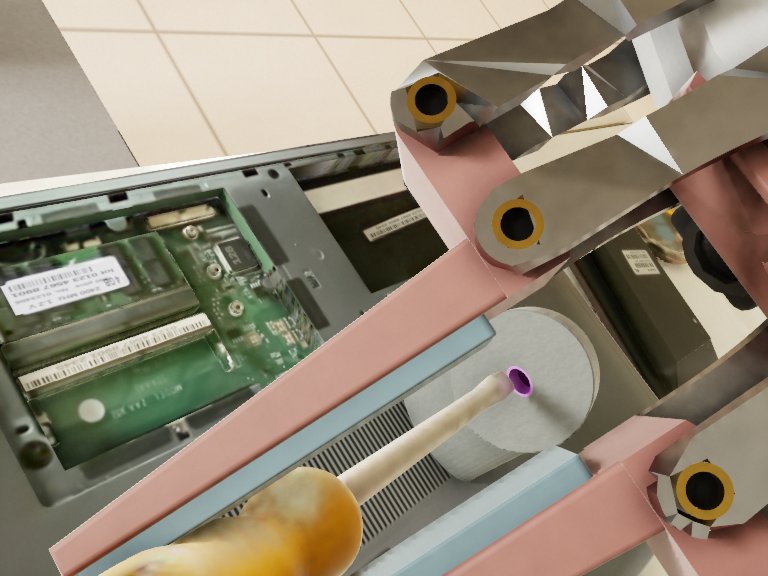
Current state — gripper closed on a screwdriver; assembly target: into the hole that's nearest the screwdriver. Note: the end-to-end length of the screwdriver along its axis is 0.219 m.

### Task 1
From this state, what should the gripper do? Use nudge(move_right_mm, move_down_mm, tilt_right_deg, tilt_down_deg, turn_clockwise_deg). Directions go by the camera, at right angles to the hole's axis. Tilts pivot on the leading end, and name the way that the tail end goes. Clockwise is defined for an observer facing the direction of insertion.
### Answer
nudge(3.3, 0.9, 3, -3, 0)
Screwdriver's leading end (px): [507, 379]
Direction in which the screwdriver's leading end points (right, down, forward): [0.40, -0.06, 0.91]
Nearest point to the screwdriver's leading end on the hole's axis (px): [517, 383]
